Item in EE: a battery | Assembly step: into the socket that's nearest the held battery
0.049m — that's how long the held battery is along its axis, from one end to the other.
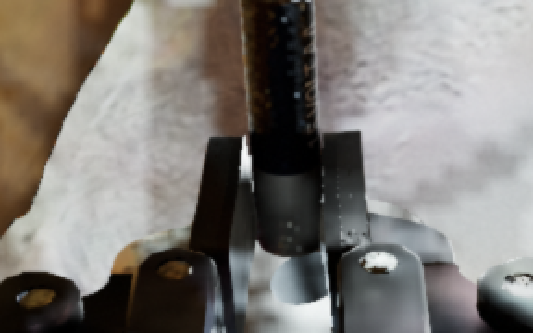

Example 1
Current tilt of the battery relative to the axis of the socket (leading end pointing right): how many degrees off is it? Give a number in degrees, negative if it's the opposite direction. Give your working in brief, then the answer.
Leading end at (291, 245)
30 mm back along its center line: (281, 95)
If it were straight, that would be at (239, 109)
The difference has a component of 45.0 px right
At about 5.77 px/mm, that's 45.0 / 5.77 = 7.8 mm
Its back end leans asin(7.8 / 30) = 15° that way, so its leading end points left
Answer: -15
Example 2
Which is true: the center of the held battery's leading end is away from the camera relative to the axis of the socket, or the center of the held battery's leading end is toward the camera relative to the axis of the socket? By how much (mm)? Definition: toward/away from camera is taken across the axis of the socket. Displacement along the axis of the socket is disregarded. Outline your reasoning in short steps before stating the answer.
Leading end at (291, 245), socket at (306, 277)
Gap along the axis ≈ 7.9 mm
Pushed straight in, it lands at (303, 277)
Its miss has a component of 0.4 px away from the camera
Scale that way ≈ 3.15 px/mm
Offset = 0.4 / 3.15 = 0.1 mm
Answer: Away, 0.1 mm
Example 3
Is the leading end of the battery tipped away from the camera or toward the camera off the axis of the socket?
Toward
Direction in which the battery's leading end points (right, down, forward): [0.08, 0.92, 0.39]
